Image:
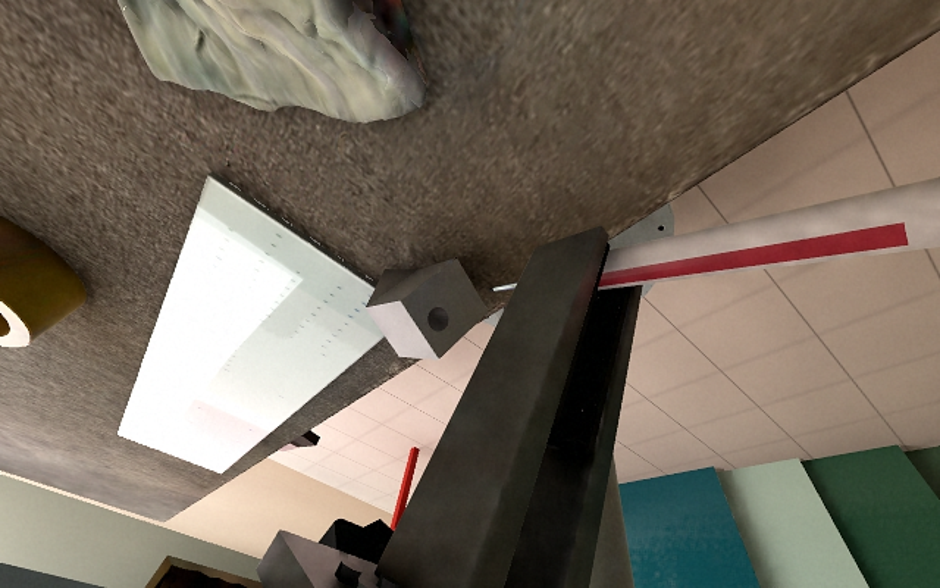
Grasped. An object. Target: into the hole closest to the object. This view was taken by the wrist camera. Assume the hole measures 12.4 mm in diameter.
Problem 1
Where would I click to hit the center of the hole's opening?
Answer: x=438, y=319
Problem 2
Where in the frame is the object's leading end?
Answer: x=489, y=290
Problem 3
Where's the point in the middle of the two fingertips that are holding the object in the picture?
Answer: x=586, y=266
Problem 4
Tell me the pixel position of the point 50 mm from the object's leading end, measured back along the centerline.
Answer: x=602, y=270
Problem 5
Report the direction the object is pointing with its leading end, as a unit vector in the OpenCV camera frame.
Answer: [-0.59, 0.10, 0.80]
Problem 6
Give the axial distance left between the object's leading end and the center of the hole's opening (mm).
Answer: 49 mm
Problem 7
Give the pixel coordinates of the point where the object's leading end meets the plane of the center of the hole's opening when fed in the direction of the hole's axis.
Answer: x=427, y=301
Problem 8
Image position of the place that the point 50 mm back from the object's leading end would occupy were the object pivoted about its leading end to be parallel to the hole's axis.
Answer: x=602, y=270
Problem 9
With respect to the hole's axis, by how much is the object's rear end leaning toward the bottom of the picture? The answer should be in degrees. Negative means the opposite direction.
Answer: 0
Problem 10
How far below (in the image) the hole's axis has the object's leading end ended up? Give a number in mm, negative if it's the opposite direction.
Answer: -10
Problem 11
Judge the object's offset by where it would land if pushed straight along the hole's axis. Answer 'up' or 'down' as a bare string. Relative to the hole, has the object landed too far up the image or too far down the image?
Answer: up
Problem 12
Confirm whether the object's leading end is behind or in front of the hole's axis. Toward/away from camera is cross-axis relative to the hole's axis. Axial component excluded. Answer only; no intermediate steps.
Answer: In front
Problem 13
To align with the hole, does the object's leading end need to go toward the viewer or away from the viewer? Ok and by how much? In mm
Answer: Away, 5 mm
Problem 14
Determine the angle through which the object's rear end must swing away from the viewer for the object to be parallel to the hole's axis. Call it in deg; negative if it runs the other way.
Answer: 0
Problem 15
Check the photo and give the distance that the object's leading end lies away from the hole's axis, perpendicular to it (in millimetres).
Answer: 11 mm
